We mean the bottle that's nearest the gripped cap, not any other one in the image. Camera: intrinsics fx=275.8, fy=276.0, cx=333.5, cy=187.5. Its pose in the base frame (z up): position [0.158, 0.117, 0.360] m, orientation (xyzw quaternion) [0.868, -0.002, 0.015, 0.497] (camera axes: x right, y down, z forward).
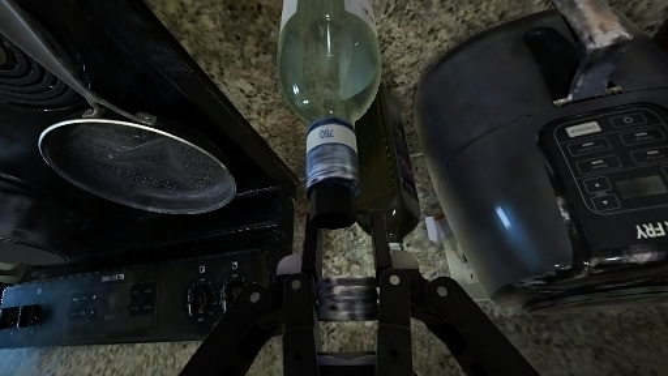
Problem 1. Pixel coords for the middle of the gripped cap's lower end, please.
(346,279)
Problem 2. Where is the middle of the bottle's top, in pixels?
(333,220)
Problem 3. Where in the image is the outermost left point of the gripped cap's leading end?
(316,280)
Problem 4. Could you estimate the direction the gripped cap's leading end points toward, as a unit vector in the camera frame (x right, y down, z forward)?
[-0.02, -0.89, 0.45]
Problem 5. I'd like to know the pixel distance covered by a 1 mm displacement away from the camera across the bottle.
0.8
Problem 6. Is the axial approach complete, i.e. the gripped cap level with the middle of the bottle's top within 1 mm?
No
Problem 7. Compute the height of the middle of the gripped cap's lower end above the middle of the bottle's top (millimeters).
27.2
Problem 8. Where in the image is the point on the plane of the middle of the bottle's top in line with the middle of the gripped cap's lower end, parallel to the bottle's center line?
(344,228)
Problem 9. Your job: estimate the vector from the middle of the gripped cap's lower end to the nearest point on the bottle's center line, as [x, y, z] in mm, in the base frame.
[-5.8, 10.2, 0.0]
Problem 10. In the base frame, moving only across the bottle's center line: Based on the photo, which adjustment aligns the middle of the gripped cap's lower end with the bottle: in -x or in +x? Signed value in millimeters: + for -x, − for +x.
5.8
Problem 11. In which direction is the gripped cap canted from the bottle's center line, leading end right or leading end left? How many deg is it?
1° right
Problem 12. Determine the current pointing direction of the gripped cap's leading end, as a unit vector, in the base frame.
[0.01, 0.06, -1.00]
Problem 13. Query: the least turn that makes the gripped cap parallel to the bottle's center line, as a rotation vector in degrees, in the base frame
[-4, 1, 0]
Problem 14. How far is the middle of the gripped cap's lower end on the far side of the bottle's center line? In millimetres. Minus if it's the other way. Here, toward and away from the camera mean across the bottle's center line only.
10.4
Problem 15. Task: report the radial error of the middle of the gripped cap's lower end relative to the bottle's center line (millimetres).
11.7
